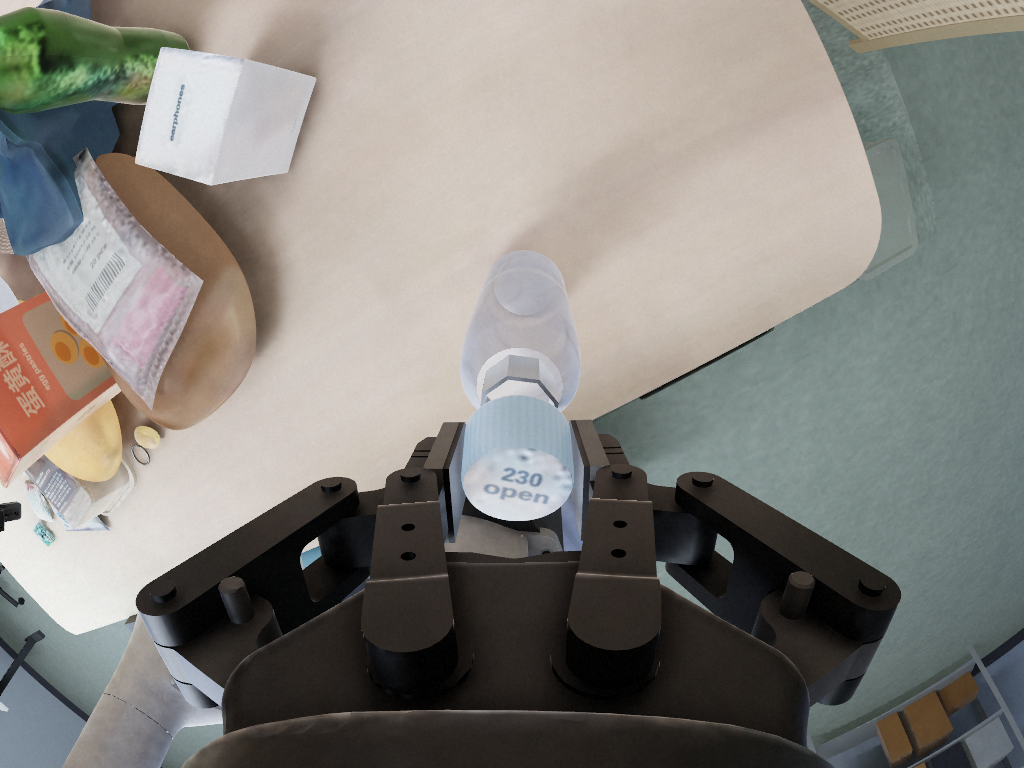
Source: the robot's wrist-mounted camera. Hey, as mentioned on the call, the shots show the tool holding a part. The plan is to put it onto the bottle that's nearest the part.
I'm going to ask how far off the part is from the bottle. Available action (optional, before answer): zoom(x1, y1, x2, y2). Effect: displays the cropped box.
zoom(400, 350, 600, 550)
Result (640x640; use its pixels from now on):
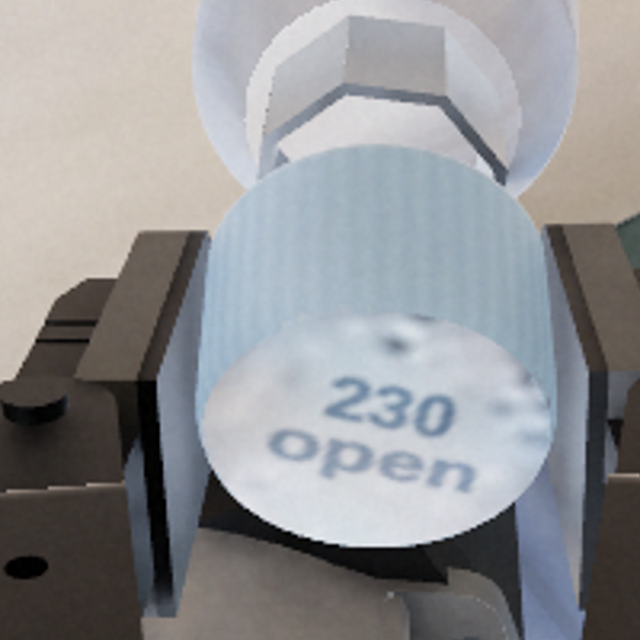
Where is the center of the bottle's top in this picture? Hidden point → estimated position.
(378, 199)
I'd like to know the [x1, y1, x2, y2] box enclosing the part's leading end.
[207, 139, 546, 393]
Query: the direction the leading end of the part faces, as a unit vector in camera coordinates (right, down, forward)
[0.01, -0.58, 0.81]
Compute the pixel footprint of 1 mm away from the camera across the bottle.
8.1
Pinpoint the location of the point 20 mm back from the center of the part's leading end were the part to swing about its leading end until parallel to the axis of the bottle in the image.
(371, 393)
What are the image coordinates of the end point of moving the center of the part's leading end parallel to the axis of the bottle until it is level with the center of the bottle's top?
(380, 199)
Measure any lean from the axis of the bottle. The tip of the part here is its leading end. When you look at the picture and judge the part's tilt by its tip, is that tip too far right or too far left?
The tip is too far left.
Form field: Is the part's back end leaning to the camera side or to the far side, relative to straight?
The back end leans 9° to the far side.
